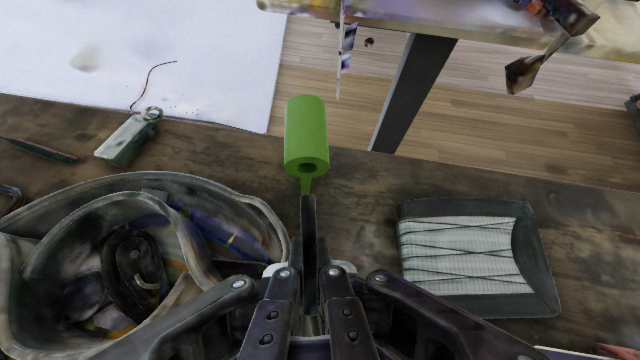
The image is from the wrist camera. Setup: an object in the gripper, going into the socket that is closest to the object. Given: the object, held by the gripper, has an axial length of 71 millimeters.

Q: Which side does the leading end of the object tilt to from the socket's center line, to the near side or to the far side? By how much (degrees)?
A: 10° to the near side
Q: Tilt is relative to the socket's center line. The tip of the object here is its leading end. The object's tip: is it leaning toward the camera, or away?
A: toward
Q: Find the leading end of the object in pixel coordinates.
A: (307, 194)
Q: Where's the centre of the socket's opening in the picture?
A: (306, 168)
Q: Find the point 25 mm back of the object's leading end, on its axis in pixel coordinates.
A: (308, 233)
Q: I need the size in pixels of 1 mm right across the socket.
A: 1.5
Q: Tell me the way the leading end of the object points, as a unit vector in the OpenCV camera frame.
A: [-0.04, -0.97, 0.26]
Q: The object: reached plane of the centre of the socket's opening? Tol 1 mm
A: No
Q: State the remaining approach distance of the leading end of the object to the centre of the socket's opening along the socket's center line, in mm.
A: 19 mm
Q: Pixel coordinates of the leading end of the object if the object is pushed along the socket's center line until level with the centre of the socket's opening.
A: (307, 170)
